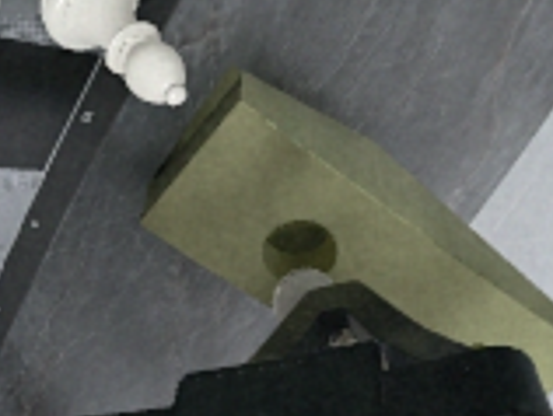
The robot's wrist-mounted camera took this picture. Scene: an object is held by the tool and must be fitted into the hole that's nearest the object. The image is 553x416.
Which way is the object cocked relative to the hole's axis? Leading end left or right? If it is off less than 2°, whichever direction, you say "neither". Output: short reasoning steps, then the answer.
Leading end at x=299, y=296
20 mm back along its center line: x=337, y=323
If it were straight, that would be at x=304, y=340
The difference has a component of 34.6 px right
At about 3.93 px/mm, that's 34.6 / 3.93 = 8.8 mm
Its rear end leans asin(8.8 / 20) = 26° that way, so its leading end points left
=> left

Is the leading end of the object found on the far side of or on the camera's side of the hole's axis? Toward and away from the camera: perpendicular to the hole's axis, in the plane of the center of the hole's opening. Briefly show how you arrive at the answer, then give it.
Leading end at x=299, y=296, hole at x=300, y=253
Gap along the axis ≈ 6.4 mm
Pushed straight in, it lands at x=298, y=283
Its miss has a component of 30.5 px away from the camera
Scale that way ≈ 2.97 px/mm
Offset = 30.5 / 2.97 = 10.3 mm
=> far side

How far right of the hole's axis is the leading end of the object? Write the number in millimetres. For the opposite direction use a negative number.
-1.4

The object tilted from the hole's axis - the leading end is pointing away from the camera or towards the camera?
away
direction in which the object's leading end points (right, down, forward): [-0.50, -0.12, 0.86]
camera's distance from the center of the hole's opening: 21.1 cm
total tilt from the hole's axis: 27°
